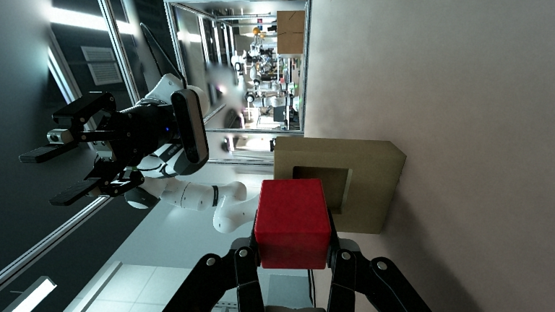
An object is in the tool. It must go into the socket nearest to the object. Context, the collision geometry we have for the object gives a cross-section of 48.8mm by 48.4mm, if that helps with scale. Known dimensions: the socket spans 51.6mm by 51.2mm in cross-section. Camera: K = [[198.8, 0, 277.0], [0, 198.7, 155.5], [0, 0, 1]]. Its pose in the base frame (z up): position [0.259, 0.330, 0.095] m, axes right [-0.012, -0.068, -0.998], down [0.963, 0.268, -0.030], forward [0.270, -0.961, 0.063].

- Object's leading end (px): [291, 198]
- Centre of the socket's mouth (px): [319, 191]
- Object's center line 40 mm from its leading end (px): [292, 240]
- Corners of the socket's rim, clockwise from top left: [293, 165], [353, 168], [343, 214], [290, 211]
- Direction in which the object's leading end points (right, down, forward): [0.04, -0.58, 0.82]
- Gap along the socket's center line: 10 mm
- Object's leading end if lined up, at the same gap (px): [320, 198]
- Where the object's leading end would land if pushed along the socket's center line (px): [291, 191]
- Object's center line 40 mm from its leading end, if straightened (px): [291, 234]
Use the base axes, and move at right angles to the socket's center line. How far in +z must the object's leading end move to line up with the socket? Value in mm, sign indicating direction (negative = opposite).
-25
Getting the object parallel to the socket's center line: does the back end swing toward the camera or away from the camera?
Toward
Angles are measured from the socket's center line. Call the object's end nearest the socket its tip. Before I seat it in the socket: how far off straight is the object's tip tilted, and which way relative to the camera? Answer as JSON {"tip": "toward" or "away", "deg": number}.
{"tip": "toward", "deg": 9}
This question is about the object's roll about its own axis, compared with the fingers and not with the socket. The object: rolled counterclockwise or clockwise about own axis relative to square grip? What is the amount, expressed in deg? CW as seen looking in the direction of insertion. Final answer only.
Counterclockwise, 1 degree
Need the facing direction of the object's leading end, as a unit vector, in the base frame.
[-0.33, -0.94, 0.03]
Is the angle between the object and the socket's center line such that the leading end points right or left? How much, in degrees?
0 degrees
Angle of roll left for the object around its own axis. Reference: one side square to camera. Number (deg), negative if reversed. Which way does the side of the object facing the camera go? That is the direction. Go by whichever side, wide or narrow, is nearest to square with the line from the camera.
0
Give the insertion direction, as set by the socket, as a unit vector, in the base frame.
[-0.19, -0.98, 0.00]
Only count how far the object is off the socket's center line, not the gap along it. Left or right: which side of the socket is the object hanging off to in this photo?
left
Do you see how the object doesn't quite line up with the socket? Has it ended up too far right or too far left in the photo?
It's ended up too far left.
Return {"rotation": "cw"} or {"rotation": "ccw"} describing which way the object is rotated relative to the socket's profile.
{"rotation": "ccw"}
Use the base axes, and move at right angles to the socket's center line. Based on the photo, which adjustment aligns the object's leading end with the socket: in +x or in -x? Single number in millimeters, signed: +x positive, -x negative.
-2
